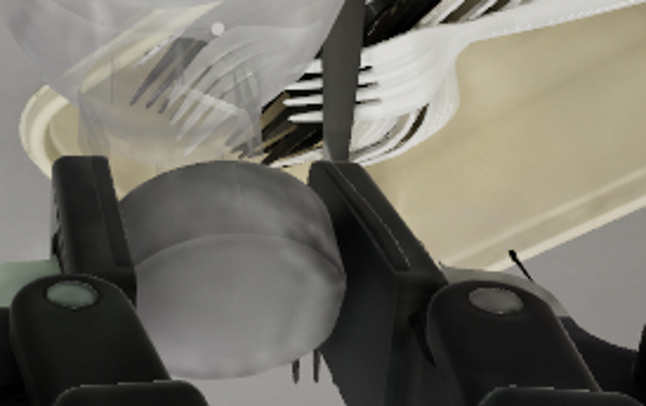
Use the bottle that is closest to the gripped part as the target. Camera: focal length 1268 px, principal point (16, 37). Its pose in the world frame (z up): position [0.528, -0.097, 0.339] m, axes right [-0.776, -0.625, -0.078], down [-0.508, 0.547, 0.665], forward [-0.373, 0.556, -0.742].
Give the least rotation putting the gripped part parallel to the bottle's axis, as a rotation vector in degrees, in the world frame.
[-4, 4, 0]
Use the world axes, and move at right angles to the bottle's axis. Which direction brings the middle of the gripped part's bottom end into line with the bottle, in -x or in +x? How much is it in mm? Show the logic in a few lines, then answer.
Move right ≈ -5.2 mm, along [-0.70, -0.71, 0.00]
Move away from the camera ≈ -5.7 mm, along [-0.71, 0.70, 0.00]
x: -5.2 × -0.7 + -5.7 × -0.71 = 7.7 mm
Final answer: +x, 7.7 mm
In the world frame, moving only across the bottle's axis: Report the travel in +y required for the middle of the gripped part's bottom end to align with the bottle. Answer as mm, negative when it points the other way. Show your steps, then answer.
Move right ≈ -5.2 mm, along [-0.70, -0.71, 0.00]
Move away from the camera ≈ -5.7 mm, along [-0.71, 0.70, 0.00]
y: -5.2 × -0.71 + -5.7 × 0.7 = -0.3 mm
Final answer: -0.3
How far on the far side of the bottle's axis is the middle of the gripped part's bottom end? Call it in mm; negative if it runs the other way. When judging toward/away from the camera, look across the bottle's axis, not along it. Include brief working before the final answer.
Leading end at (213, 236), bottle at (169, 151)
Gap along the axis ≈ 9.5 mm
Pushed straight on, it lands at (210, 180)
Its miss has a component of 29.3 px away from the camera
Scale that way ≈ 5.15 px/mm
Offset = 29.3 / 5.15 = 5.7 mm
Final answer: 5.7
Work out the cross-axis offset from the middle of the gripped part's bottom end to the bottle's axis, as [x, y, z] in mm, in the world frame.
[7.7, -0.3, 0.0]
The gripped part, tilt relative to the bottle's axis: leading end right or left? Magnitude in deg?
left, 5°
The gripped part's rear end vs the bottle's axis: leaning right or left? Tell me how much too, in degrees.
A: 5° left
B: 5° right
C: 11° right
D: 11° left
B
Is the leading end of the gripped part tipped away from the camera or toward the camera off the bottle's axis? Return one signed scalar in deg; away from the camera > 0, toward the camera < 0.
0
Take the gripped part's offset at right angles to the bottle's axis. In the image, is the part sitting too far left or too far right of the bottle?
Right
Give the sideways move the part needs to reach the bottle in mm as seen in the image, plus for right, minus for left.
-5.2 mm
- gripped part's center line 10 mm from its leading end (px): (224, 300)
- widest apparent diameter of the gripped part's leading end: 233 px
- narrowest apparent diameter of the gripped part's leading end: 149 px
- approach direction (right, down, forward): [0.08, -0.67, 0.74]
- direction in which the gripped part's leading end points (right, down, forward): [-0.02, -0.66, 0.75]
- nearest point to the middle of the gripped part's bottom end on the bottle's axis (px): (170, 207)
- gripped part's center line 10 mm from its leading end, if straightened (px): (216, 300)
